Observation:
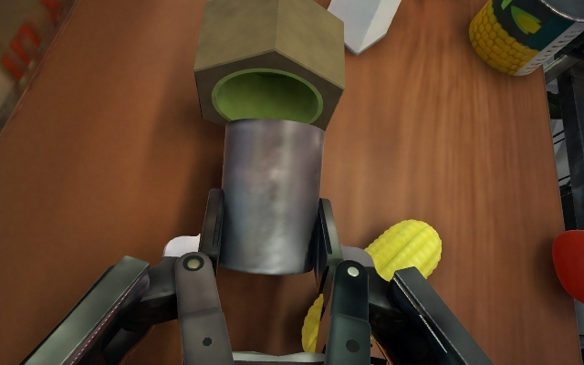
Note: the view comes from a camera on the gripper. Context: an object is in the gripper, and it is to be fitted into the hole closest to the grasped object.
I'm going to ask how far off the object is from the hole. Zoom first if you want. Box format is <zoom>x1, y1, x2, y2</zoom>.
<zoom>120, 0, 470, 350</zoom>
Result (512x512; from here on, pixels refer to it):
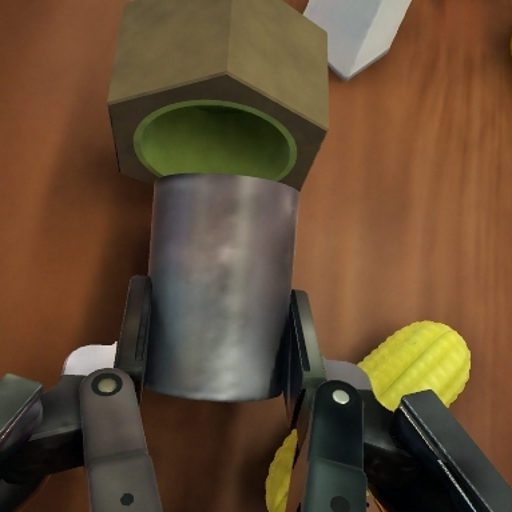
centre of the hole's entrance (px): (215, 153)
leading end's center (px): (227, 190)
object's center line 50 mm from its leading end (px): (214, 351)
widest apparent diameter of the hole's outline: 150 px
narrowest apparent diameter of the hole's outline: 85 px
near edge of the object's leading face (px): (229, 173)
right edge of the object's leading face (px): (299, 196)
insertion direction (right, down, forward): [0.04, -0.93, 0.37]
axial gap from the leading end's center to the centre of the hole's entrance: 10.4 mm
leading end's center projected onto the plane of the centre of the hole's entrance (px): (229, 161)
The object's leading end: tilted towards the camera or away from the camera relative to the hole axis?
towards
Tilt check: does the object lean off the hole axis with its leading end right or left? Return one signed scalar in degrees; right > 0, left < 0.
0.6
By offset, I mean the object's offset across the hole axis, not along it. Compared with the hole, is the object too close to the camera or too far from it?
Too far
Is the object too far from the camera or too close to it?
Too far from the camera, by 3.9 mm.
